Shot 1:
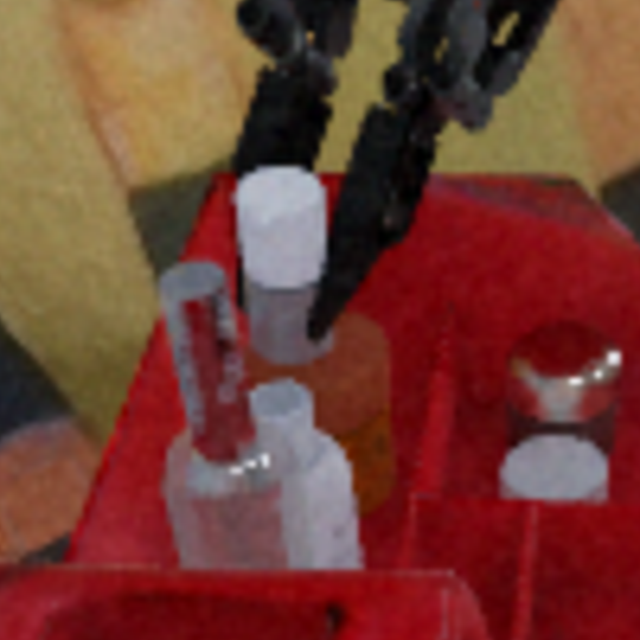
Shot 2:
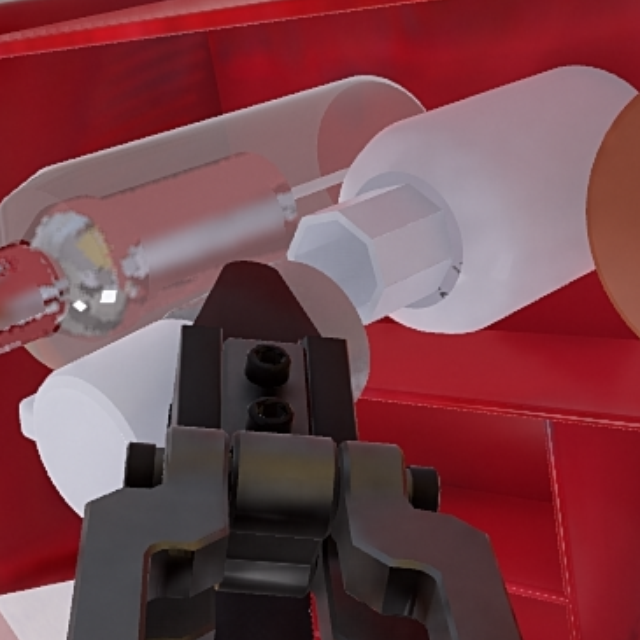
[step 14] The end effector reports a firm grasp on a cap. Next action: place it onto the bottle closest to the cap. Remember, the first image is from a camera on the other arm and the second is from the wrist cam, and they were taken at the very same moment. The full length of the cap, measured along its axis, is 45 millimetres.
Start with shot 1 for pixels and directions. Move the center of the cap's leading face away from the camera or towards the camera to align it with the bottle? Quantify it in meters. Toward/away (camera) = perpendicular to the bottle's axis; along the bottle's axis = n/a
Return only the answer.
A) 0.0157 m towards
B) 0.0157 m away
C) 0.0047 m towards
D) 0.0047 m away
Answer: C

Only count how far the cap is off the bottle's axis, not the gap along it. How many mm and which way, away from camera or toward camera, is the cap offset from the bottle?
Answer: 4.7 mm away from the camera.

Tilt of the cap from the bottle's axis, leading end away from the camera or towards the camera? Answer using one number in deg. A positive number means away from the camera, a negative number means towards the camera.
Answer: 2

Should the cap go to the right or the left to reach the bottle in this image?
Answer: The left

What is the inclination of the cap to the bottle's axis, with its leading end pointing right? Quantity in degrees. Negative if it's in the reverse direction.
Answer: -3

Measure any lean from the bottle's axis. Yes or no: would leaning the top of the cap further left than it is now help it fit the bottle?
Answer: yes
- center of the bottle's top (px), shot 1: (277, 400)
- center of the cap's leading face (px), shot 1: (293, 340)
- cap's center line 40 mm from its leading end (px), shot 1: (280, 206)
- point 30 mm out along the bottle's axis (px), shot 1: (262, 306)
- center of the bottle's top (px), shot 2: (334, 270)
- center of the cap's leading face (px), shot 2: (307, 336)
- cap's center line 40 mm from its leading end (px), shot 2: (113, 442)
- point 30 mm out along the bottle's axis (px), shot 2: (204, 326)
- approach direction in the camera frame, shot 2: [0.69, -0.32, 0.65]
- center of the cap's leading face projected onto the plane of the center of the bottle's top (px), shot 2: (371, 306)
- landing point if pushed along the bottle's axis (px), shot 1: (300, 387)
